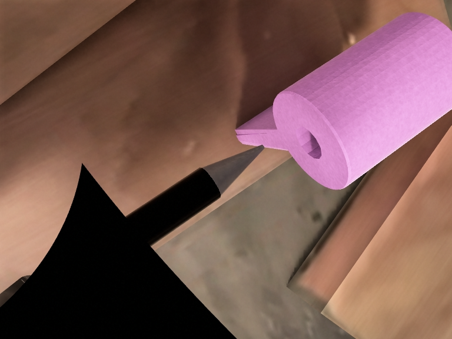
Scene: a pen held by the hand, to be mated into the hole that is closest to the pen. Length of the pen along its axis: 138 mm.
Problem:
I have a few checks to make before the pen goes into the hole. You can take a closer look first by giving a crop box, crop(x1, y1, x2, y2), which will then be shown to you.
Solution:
crop(120, 0, 360, 240)
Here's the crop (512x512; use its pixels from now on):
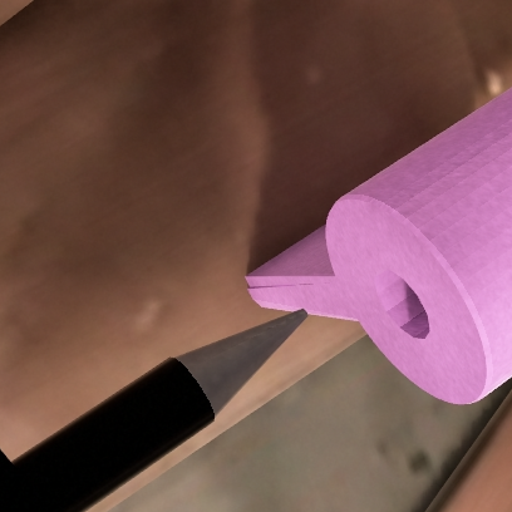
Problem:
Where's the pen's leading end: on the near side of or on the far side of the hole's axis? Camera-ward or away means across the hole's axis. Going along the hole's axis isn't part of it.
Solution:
Near side
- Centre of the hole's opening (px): x=401, y=304
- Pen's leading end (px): x=305, y=312
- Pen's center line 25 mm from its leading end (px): x=98, y=452
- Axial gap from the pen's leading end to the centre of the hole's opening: 12 mm
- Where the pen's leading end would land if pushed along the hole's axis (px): x=398, y=249
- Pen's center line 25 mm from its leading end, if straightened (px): x=97, y=451
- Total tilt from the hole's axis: 0.7°
